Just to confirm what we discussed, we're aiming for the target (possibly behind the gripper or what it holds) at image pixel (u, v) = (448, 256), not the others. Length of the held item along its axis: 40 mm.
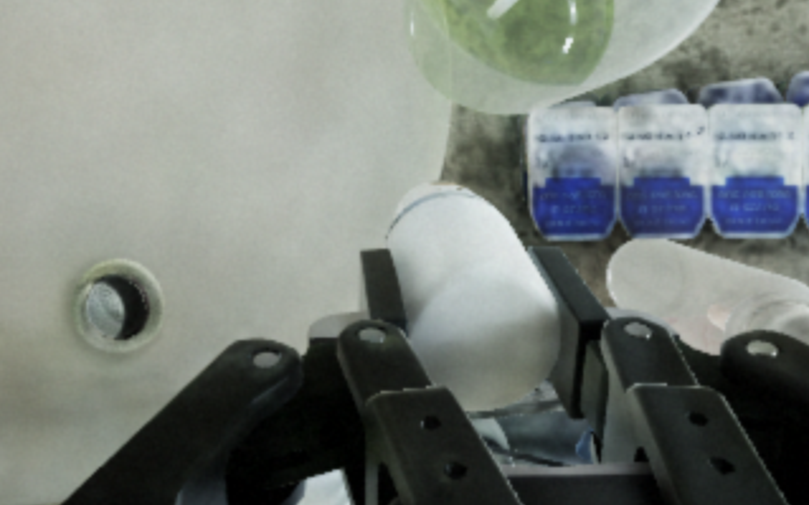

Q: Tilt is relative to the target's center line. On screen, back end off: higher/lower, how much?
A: Lower, 17°
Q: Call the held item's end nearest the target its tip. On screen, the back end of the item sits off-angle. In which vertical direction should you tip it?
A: Up
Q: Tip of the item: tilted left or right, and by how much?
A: Left by 7°
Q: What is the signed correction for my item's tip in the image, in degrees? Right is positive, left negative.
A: 7°
